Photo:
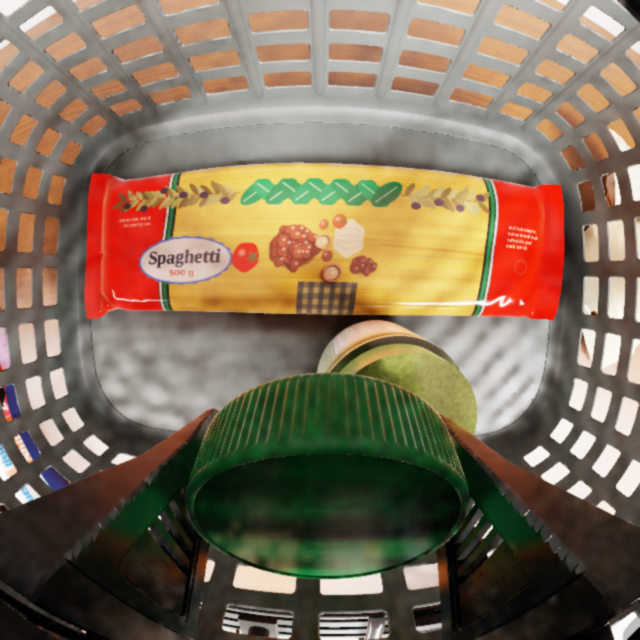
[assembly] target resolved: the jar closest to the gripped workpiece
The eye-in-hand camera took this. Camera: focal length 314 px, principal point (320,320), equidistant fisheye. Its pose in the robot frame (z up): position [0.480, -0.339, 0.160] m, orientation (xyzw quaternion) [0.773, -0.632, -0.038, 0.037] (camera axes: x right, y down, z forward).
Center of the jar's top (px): (405,431)
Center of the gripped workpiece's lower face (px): (327,473)
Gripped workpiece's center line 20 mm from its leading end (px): (327,538)
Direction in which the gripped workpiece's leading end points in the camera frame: [0.02, -0.42, 0.91]
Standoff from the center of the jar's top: 0.0299 m
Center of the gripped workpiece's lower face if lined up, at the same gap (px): (429,476)
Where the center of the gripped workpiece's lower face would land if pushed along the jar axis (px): (326,426)
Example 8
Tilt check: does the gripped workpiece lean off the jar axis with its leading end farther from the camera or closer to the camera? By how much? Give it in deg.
Closer, 17.6°
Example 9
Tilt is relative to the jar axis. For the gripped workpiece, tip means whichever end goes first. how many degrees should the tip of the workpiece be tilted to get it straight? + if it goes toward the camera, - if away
-17.6°
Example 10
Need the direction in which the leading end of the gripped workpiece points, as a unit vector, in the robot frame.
[0.31, 0.06, -0.95]
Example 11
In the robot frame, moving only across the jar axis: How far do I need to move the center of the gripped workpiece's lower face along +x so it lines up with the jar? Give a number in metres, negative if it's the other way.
0.0028
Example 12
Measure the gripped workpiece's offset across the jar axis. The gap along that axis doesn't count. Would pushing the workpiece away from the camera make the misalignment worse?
No
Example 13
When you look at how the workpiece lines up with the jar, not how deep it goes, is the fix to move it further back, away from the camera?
Yes
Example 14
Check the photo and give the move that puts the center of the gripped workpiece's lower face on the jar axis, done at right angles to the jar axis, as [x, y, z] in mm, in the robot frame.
[2.8, -28.9, 0.0]
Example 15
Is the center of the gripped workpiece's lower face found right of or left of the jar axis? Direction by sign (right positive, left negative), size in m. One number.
-0.0267
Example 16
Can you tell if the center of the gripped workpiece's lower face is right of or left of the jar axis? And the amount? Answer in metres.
Left, 0.0267 m
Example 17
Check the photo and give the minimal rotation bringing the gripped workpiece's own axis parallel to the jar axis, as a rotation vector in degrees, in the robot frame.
[-3, 18, 0]
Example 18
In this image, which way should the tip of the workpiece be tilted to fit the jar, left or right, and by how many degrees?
Left, 5.8 degrees
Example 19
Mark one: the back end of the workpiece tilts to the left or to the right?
left
